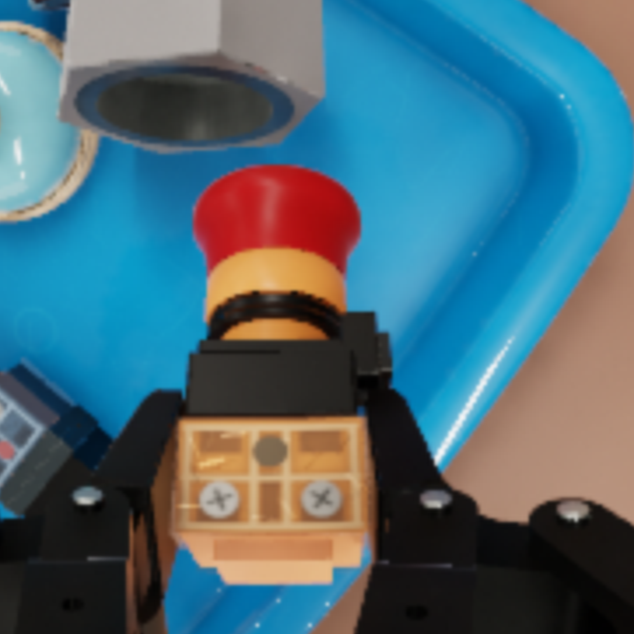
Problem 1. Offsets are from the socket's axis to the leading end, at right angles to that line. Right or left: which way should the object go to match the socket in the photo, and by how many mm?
Left, 22 mm

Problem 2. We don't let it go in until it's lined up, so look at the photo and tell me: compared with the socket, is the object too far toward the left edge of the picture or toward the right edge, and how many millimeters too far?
Toward the right edge, 22 mm

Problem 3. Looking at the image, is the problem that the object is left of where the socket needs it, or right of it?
It's right of it.

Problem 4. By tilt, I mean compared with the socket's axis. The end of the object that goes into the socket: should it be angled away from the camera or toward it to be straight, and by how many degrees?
Toward the camera, 22.4°

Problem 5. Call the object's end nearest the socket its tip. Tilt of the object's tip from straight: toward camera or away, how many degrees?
Away, 22.4°

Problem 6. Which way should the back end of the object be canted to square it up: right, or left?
It should be canted right.

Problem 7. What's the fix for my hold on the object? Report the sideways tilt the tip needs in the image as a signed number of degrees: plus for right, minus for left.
-2.4°

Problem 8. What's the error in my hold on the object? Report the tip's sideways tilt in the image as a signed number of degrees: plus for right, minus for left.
2.4°
